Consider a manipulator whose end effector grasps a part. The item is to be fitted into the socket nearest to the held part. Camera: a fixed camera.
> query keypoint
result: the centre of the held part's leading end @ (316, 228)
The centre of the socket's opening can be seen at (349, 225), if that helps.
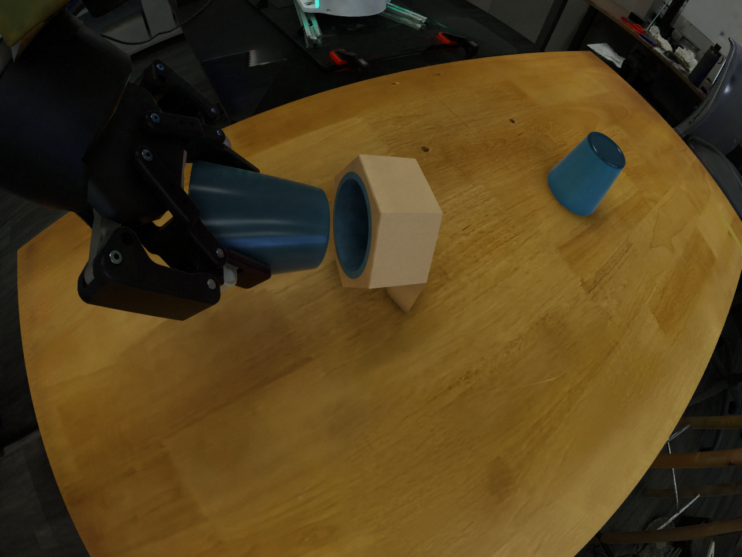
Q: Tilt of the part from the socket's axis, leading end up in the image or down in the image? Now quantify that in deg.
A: down, 5 deg

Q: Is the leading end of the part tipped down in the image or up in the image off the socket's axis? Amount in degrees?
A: down, 5 deg

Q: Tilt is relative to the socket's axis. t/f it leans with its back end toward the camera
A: true
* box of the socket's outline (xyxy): [334, 178, 368, 272]
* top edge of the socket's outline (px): (348, 179)
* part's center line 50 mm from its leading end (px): (242, 224)
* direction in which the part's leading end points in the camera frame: [0.89, 0.00, 0.46]
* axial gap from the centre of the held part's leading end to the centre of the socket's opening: 0.023 m
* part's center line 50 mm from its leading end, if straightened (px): (241, 232)
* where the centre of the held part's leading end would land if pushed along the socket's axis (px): (349, 227)
